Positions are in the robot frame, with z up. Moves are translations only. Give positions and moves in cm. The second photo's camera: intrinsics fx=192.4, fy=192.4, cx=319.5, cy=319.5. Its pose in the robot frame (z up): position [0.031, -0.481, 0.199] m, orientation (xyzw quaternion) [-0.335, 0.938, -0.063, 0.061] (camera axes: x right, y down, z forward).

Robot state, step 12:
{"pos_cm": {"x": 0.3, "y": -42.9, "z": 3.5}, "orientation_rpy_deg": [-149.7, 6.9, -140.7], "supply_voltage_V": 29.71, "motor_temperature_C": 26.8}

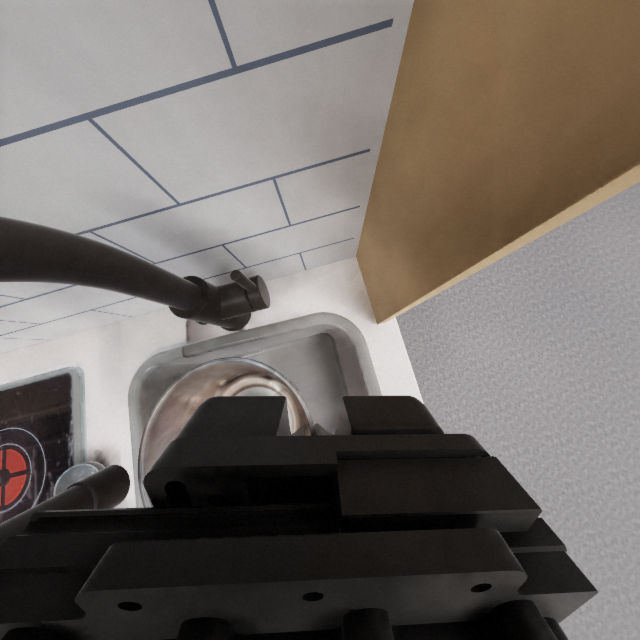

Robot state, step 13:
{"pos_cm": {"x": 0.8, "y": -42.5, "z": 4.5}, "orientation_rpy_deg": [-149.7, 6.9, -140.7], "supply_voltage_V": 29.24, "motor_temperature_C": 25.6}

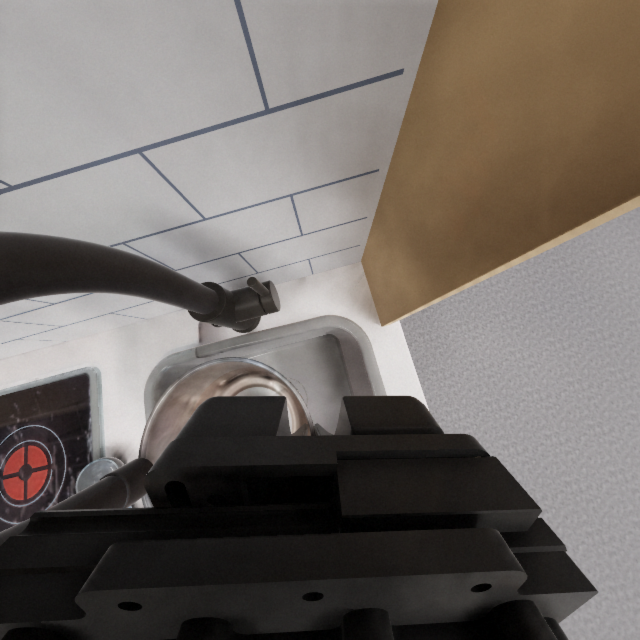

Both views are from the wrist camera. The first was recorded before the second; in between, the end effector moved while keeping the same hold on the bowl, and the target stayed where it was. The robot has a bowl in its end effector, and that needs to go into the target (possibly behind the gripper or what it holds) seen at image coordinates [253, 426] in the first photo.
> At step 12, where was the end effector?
{"x": 0.3, "y": -42.9, "z": 3.5}
